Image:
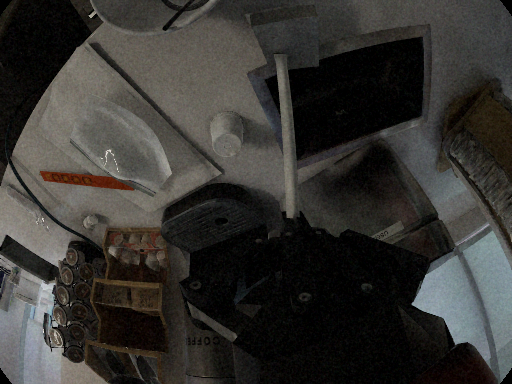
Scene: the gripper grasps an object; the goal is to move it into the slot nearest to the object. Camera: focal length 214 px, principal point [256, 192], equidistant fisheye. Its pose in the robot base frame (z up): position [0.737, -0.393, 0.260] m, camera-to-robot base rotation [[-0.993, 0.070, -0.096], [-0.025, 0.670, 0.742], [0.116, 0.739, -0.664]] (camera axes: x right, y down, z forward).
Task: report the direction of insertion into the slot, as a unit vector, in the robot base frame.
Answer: [0.00, -0.66, -0.75]

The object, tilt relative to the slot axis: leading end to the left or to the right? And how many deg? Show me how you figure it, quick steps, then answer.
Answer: Leading end at [280, 54]
50 mm back along its center line: [285, 98]
If it were straight, that would be at [286, 100]
The difference has a component of 1.1 px to the left
At about 1.2 px/mm, that's 1.1 / 1.2 = 0.9 mm
Its rear end leans asin(0.9 / 50) = 1° that way, so its leading end points to the right
So: 1 degree right

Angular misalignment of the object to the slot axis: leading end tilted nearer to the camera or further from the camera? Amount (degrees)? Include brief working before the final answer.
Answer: Leading end at [280, 54]
50 mm back along its center line: [285, 98]
If it were straight, that would be at [286, 100]
The difference has a component of 1.8 px nearer to the camera
At about 0.48 px/mm, that's 1.8 / 0.48 = 3.8 mm
Its rear end leans asin(3.8 / 50) = 4° that way, so its leading end points further from the camera
So: 4 degrees further

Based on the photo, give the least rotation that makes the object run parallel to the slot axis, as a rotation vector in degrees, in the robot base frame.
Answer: [-4, -2, 1]

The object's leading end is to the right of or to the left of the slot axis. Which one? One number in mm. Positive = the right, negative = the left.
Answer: 1.7

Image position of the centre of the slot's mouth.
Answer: [278, 54]

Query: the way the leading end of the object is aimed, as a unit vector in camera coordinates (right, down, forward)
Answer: [-0.04, -1.00, 0.08]

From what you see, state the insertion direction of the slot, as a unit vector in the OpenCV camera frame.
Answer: [-0.07, -1.00, 0.01]

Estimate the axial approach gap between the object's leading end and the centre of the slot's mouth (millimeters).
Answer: 2.3

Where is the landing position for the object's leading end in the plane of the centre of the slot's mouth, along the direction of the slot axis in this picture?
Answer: [280, 52]
